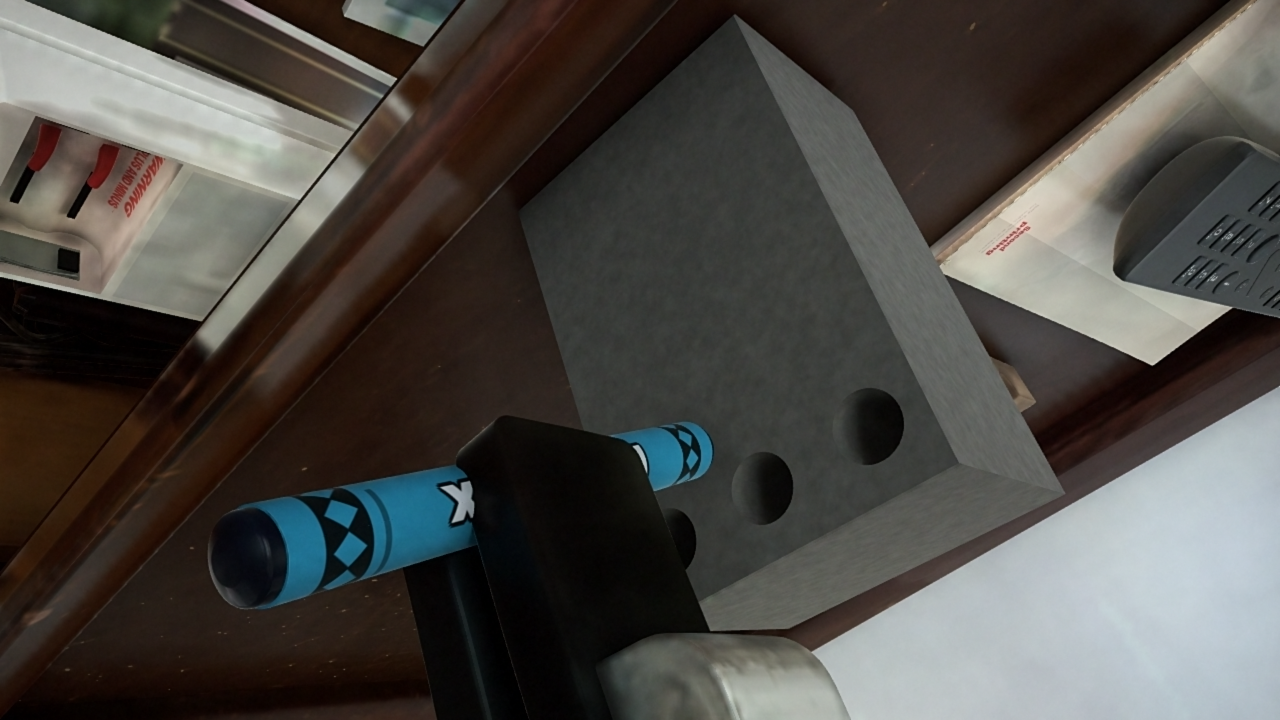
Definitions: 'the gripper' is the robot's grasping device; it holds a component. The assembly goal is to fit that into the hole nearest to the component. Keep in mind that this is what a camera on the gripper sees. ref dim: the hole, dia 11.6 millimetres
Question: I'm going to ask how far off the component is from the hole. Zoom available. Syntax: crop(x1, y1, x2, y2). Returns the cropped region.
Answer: crop(600, 330, 850, 580)
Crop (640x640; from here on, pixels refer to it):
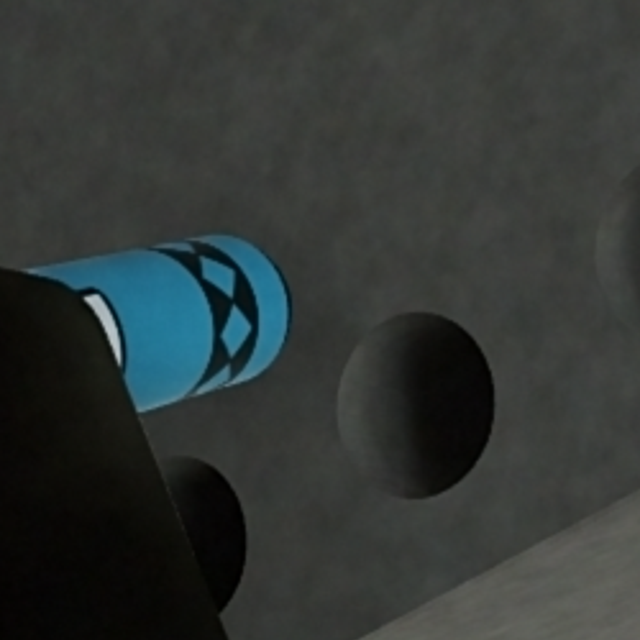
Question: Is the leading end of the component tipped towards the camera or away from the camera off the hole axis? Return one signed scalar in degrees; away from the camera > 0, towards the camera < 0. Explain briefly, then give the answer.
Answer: Leading end at (247, 302)
10 mm back along its center line: (159, 324)
If it were straight, that would be at (136, 279)
The difference has a component of 26.8 px towards the camera
At about 14.33 px/mm, that's 26.8 / 14.33 = 1.9 mm
Its rear end leans asin(1.9 / 10) = 11° that way, so its leading end points away from the camera
Final answer: 11
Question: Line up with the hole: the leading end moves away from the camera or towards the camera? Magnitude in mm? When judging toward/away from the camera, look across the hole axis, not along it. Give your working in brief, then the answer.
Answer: Leading end at (247, 302), hole at (414, 404)
Gap along the axis ≈ 17.8 mm
Pushed straight in, it lands at (417, 338)
Its miss has a component of 7.8 px away from the camera
Scale that way ≈ 13.58 px/mm
Offset = 7.8 / 13.58 = 0.6 mm
Final answer: 0.6 mm towards
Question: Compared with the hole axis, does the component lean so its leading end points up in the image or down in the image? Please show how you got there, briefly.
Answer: Leading end at (247, 302)
10 mm back along its center line: (159, 324)
If it were straight, that would be at (136, 279)
The difference has a component of 39.6 px down in the image
At about 18.72 px/mm, that's 39.6 / 18.72 = 2.1 mm
Its rear end leans asin(2.1 / 10) = 12° that way, so its leading end points up in the image
Final answer: Up
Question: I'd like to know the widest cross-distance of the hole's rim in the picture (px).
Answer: 188
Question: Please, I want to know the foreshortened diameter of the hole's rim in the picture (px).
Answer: 157
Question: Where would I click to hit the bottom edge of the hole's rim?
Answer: (397, 498)
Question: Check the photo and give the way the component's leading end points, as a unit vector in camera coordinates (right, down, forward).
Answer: [0.52, -0.04, 0.86]
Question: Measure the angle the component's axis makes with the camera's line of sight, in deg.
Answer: 29
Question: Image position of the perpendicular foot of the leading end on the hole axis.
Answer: (242, 375)
